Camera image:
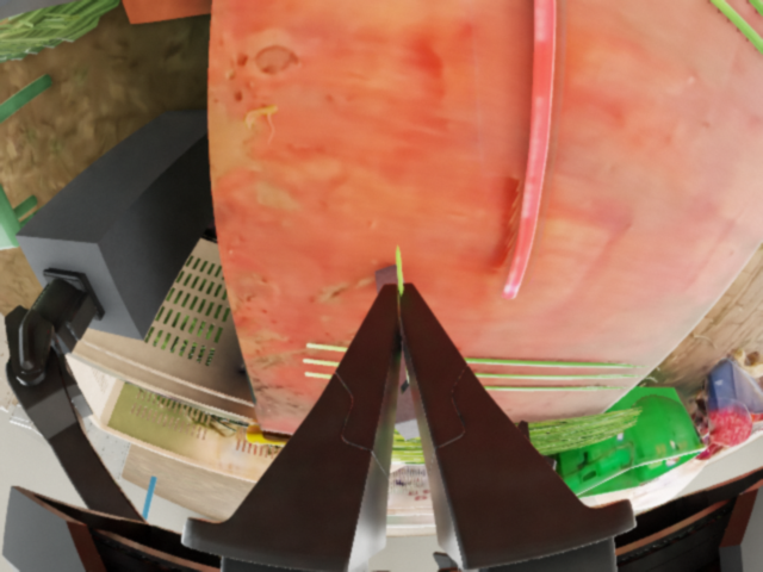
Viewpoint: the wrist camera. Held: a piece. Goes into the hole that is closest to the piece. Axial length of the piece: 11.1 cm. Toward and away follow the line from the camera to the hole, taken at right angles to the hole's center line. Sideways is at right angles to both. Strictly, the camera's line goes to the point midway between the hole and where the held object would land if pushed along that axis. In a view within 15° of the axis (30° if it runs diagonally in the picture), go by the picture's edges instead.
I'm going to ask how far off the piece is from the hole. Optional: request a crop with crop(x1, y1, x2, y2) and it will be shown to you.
crop(340, 330, 460, 450)
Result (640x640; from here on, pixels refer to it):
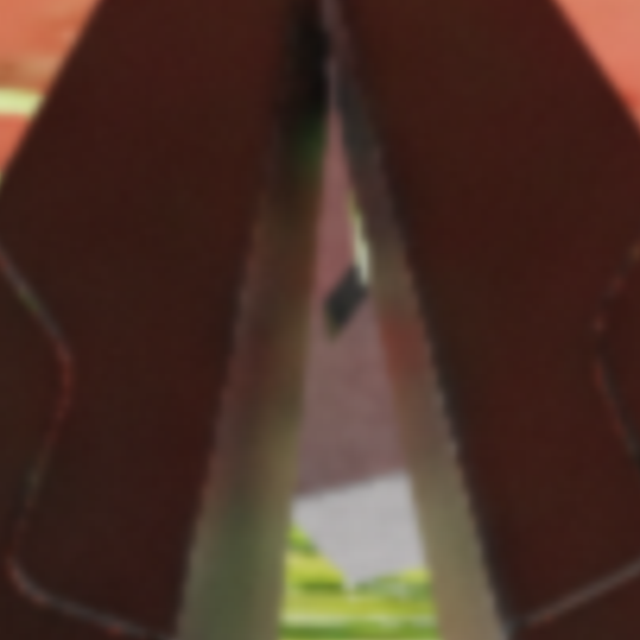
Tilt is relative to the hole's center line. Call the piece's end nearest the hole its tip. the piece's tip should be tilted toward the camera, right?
yes
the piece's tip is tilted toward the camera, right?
no
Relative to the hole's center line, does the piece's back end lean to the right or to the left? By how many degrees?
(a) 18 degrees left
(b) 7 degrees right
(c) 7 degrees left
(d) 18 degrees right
b
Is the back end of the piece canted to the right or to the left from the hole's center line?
right
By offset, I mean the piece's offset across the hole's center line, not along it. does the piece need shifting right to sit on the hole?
no
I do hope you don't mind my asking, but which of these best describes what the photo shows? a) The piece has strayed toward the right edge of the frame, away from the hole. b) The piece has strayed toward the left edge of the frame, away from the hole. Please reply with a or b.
a
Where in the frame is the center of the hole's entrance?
x=345, y=298
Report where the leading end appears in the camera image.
x=365, y=276
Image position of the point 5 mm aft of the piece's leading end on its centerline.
x=364, y=262
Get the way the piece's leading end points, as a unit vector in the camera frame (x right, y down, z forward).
[0.09, 0.51, 0.85]
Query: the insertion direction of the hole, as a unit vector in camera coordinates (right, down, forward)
[0.35, 0.67, 0.65]
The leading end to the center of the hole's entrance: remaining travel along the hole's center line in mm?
2.7 mm
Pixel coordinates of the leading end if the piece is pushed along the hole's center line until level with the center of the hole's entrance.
x=373, y=289
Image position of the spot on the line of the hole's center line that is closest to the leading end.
x=337, y=286
